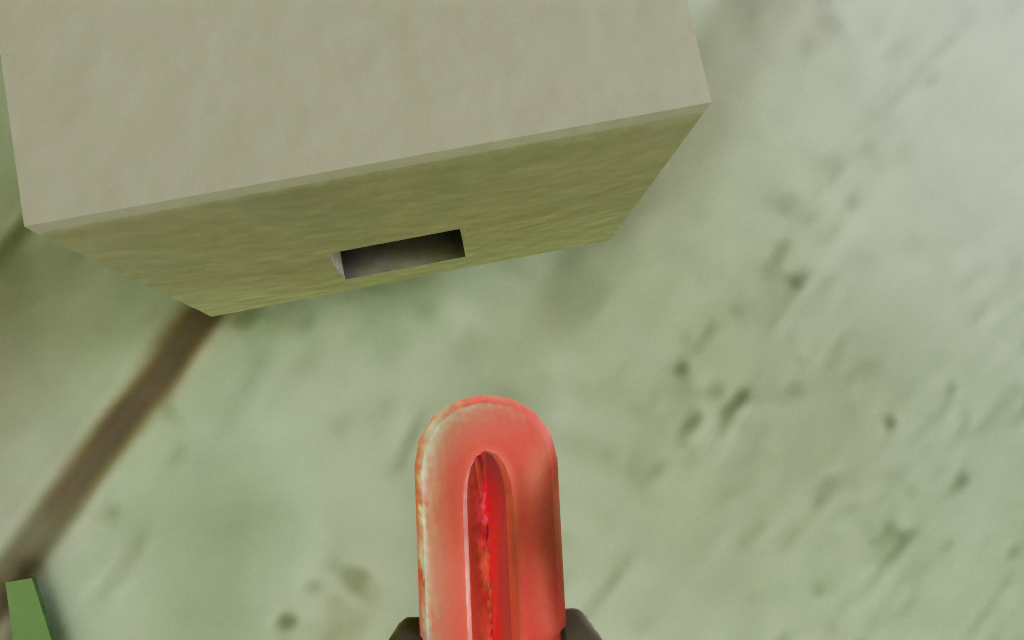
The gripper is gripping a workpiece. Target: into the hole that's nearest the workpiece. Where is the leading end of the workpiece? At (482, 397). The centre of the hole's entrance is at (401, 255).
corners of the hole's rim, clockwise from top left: (325, 254), (465, 227), (465, 256), (345, 279)
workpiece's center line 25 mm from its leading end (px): (490, 597)
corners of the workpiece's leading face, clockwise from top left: (442, 396), (524, 392), (517, 397), (446, 400)
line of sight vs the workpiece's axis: 88°
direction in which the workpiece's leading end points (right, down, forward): [-0.05, -0.99, 0.12]
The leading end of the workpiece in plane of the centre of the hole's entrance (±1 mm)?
no
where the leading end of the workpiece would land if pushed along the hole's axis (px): (450, 236)
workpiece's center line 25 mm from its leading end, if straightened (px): (522, 593)
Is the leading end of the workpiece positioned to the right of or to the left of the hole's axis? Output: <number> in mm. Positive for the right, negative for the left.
6.9
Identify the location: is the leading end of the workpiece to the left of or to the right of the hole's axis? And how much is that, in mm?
right, 6.9 mm
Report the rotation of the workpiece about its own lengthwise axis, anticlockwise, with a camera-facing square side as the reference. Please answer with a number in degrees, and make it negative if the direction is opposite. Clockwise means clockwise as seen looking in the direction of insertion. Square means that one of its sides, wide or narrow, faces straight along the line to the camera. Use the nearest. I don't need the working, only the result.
-1
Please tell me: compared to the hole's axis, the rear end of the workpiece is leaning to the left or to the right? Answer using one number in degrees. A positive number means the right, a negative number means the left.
-9
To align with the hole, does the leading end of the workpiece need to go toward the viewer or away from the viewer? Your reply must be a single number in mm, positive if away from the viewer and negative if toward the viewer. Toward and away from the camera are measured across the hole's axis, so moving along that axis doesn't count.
6.0
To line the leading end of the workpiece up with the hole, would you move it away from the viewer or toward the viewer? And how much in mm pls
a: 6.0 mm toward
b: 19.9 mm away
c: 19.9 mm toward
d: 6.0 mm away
d
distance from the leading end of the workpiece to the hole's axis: 9.1 mm
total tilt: 9°
